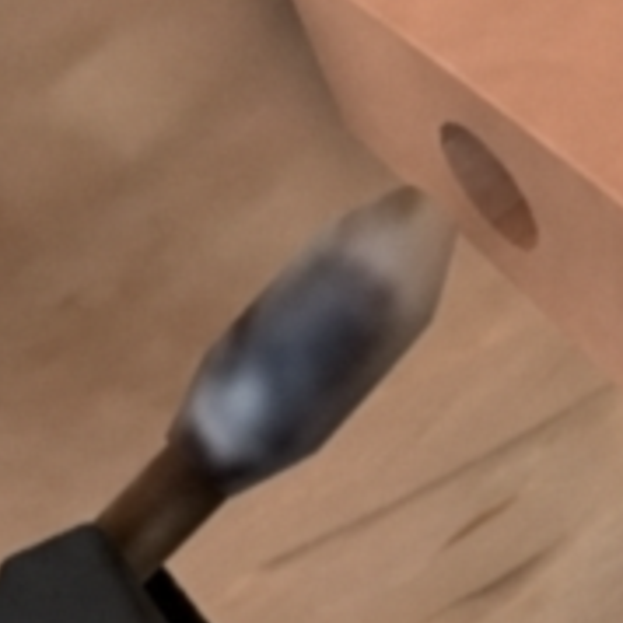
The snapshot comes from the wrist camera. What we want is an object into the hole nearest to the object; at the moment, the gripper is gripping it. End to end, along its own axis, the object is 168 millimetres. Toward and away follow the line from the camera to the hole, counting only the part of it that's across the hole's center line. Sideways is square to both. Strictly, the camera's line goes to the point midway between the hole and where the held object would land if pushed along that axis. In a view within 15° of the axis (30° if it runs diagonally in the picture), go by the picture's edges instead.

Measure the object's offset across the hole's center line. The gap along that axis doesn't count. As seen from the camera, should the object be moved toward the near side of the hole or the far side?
far
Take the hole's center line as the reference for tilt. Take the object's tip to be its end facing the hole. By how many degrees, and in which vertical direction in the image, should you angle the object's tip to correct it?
13° down
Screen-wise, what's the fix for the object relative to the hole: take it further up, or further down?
Take it further down on the screen.
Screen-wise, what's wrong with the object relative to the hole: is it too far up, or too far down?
It's too far up on the screen.
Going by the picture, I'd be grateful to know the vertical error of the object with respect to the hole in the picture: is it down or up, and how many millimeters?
Up, 2.2 mm
